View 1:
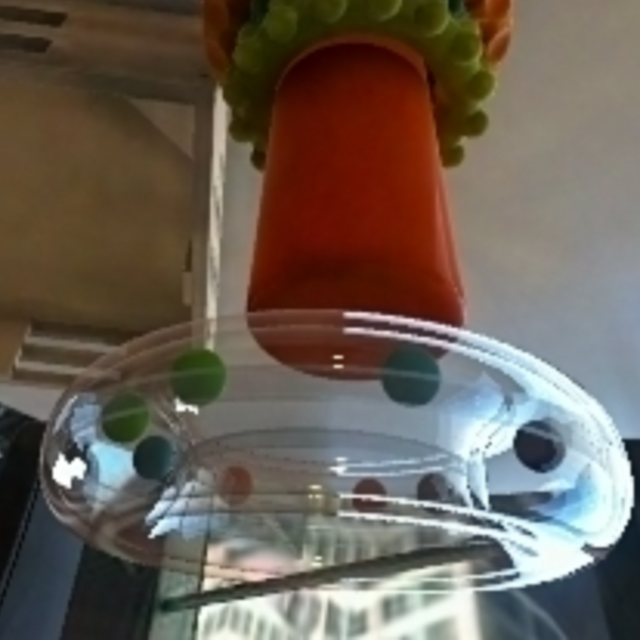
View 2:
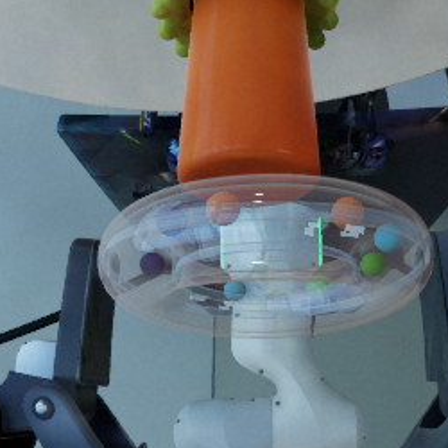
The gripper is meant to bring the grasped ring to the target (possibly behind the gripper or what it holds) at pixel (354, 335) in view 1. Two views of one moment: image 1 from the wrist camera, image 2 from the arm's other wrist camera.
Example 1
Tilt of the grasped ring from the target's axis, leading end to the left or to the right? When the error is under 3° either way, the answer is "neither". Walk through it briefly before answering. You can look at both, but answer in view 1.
Leading end at (327, 409)
20 mm back along its center line: (324, 548)
If it were straight, that would be at (325, 545)
The difference has a component of 0.9 px to the left
At about 7.04 px/mm, that's 0.9 / 7.04 = 0.1 mm
Its back end leans asin(0.1 / 20) = 0° that way
Answer: neither
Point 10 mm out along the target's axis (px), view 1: (355, 386)
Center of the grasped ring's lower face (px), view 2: (265, 237)
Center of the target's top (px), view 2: (248, 187)
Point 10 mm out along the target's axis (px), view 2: (248, 221)
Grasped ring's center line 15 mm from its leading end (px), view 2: (266, 290)
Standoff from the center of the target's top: 14.5 mm
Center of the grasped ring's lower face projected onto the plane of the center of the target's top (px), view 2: (265, 187)
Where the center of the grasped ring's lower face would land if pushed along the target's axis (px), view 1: (329, 333)
